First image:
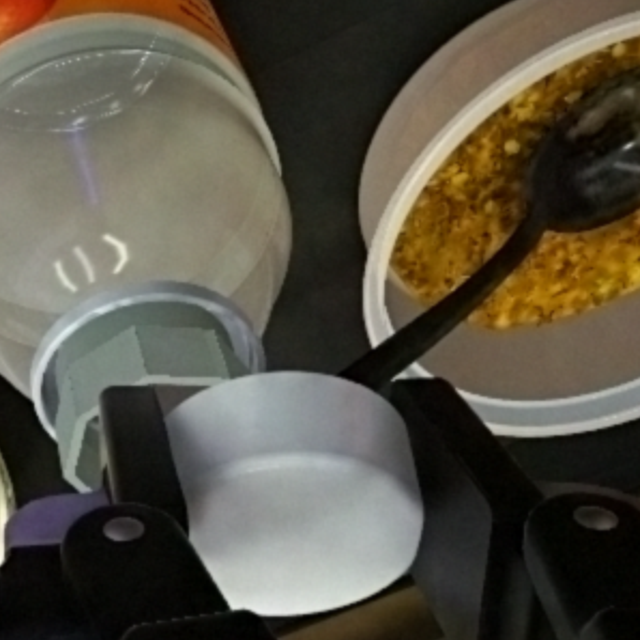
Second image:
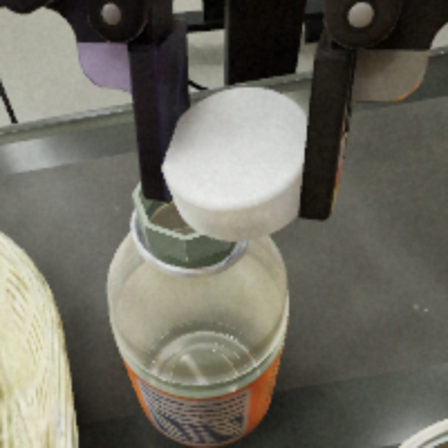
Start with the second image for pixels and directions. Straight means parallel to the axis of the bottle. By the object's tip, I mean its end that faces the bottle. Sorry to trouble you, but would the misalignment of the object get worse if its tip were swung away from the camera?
Yes
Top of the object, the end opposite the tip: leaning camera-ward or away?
Camera-ward
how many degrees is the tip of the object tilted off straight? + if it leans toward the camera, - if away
-3.9°
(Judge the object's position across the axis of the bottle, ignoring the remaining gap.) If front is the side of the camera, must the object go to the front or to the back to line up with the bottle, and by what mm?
To the back, 0.8 mm.
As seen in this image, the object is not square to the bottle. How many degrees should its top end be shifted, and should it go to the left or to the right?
10.4 degrees, to the right
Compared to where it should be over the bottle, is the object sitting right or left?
right
